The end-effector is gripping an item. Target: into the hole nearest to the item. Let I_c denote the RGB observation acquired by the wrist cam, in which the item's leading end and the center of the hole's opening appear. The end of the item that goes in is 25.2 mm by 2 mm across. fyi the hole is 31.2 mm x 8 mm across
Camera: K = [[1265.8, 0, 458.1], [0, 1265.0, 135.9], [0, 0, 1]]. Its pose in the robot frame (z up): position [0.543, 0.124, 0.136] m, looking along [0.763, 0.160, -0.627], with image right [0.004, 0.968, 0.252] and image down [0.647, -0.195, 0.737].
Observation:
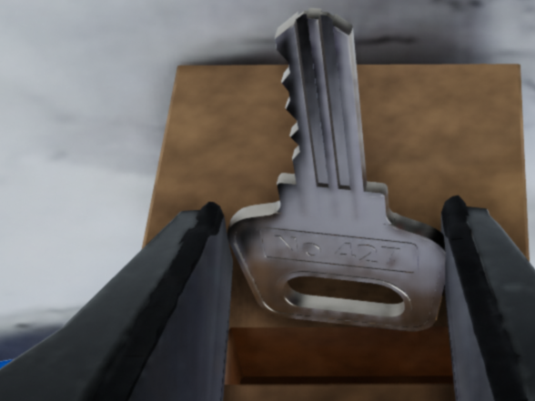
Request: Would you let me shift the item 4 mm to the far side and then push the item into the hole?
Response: Not yet. That move goes the wrong way. Turn the item 7.8° counterclockwise, as seen from its rear end. Shift the item 4 mm to the near side. Then guide it straight in.
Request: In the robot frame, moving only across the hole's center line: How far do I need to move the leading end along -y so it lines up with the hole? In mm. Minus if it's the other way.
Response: 1
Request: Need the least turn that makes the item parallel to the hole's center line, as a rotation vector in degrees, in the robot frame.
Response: [0, 1, 0]
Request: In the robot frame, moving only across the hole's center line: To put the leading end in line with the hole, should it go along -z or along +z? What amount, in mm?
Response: 4 mm +z
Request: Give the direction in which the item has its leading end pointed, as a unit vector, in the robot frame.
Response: [1.00, -0.01, 0.02]
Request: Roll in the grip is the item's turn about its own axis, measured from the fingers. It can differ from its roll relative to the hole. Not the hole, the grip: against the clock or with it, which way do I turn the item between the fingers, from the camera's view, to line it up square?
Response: against
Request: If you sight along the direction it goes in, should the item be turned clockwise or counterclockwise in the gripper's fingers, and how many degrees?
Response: Counterclockwise, 11.1 degrees
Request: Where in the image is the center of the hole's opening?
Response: (349, 355)
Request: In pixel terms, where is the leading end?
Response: (348, 318)
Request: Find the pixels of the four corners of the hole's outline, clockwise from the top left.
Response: (226, 327), (476, 326), (476, 383), (219, 384)
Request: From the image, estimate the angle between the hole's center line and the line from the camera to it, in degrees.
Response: 30.9
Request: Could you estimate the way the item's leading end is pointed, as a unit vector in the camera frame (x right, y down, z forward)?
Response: [0.00, 0.67, 0.75]
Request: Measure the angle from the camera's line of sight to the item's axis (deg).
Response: 33.9
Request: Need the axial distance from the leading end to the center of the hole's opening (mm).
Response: 2
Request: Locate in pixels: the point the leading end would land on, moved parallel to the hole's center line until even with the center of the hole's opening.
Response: (349, 327)
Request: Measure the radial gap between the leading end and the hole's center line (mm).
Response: 4
